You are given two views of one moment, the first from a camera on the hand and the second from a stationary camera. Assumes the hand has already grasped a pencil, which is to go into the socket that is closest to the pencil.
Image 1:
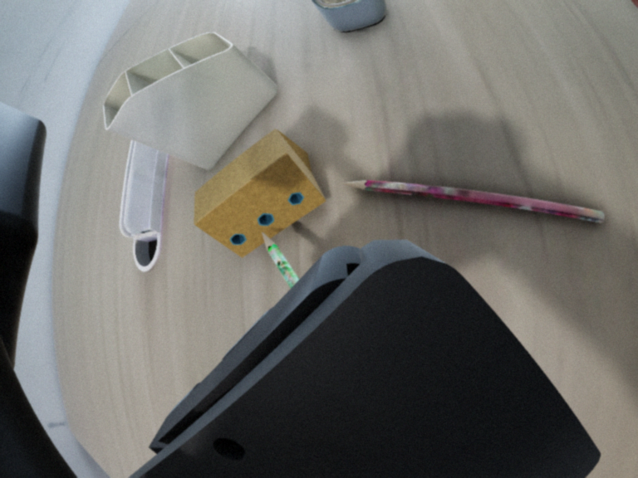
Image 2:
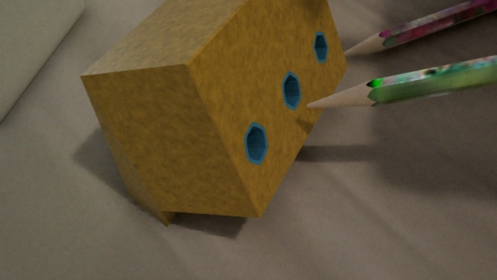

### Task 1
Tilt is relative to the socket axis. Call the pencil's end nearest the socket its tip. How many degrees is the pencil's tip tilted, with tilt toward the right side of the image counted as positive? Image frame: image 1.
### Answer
-11.6°
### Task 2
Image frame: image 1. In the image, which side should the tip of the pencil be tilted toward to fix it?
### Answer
Right
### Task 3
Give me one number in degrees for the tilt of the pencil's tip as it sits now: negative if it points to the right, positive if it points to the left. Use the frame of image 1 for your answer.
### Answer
+11.6°
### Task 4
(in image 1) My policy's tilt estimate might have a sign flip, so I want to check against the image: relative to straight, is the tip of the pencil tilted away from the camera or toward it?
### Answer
The tip is tilted away from the camera.
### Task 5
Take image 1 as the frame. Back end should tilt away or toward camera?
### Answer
away
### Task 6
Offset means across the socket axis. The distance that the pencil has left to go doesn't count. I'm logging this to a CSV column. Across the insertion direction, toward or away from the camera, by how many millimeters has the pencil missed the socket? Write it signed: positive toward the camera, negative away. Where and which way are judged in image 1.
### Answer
-4
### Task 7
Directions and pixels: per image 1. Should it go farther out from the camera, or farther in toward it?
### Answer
Farther in toward the camera, 4 mm.
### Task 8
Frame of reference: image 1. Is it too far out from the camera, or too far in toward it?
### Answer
Too far out from the camera, 4 mm.
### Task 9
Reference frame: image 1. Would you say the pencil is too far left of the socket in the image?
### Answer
Yes
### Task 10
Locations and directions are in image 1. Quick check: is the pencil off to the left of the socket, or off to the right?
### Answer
It's off to the left.
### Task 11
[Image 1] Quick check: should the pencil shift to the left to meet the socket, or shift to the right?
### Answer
It should shift to the right.
